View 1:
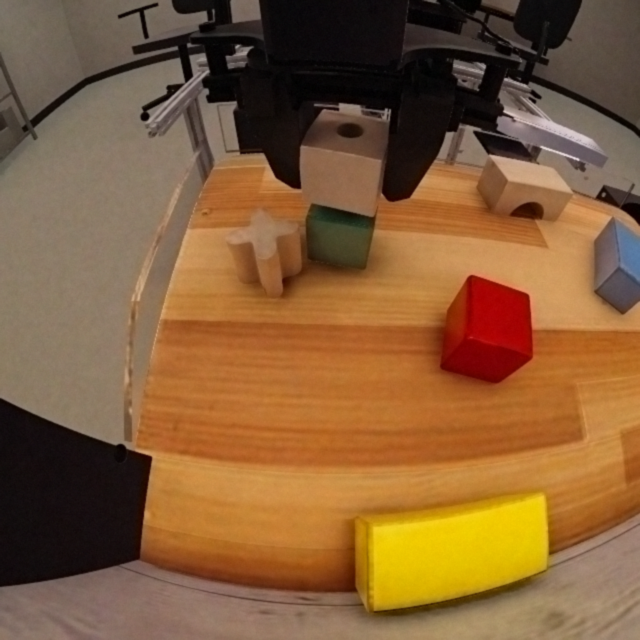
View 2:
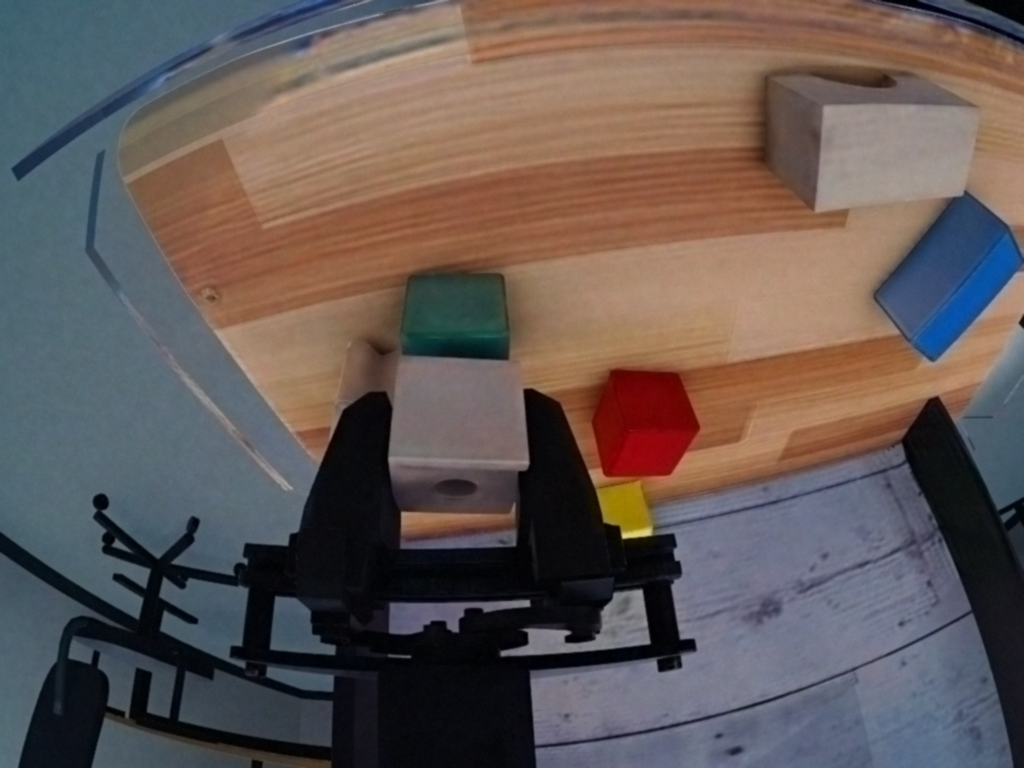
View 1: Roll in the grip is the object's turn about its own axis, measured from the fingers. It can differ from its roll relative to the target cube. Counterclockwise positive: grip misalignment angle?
-7°
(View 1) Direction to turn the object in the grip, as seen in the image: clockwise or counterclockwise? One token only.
counterclockwise
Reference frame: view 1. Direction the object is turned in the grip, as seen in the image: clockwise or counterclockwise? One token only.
clockwise
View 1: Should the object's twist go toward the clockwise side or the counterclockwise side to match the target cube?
counterclockwise
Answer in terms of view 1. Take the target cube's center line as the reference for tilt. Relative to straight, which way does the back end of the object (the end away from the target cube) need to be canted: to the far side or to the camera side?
Far side
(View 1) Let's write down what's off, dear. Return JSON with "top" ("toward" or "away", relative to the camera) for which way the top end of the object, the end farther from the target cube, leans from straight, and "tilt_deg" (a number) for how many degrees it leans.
{"top": "toward", "tilt_deg": 6}
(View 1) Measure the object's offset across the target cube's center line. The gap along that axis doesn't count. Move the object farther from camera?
No
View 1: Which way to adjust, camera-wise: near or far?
Near.
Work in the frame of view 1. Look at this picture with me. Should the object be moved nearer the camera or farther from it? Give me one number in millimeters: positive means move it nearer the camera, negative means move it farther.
+0.8 mm
